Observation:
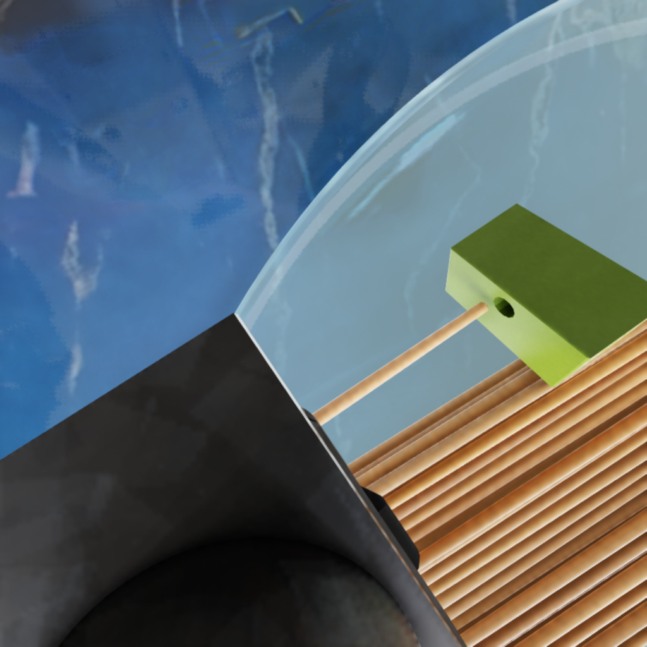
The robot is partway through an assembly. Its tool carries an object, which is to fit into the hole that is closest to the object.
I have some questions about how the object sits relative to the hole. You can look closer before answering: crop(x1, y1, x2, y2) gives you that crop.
crop(430, 250, 540, 360)
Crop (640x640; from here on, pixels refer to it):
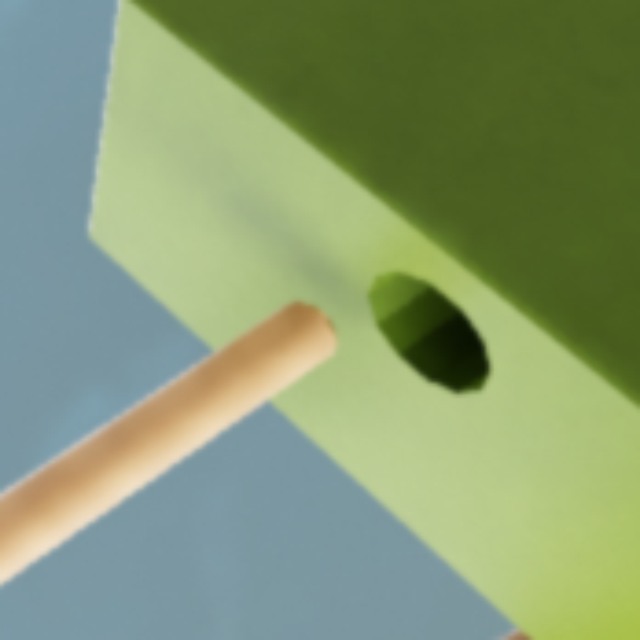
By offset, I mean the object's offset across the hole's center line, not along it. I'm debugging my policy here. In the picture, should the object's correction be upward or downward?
Downward
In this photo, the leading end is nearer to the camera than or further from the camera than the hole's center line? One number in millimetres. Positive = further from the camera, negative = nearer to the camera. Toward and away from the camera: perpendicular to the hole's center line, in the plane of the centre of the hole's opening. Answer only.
5.1
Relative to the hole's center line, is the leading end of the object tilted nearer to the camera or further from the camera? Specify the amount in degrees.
Further, 0.2 degrees
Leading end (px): (318,323)
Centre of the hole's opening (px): (427,332)
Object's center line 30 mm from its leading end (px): (13,529)
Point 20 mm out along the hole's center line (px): (218,477)
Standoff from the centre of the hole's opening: 3.5 mm
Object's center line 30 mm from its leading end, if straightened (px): (15,532)
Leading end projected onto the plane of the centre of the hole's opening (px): (353,299)
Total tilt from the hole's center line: 0.5 degrees
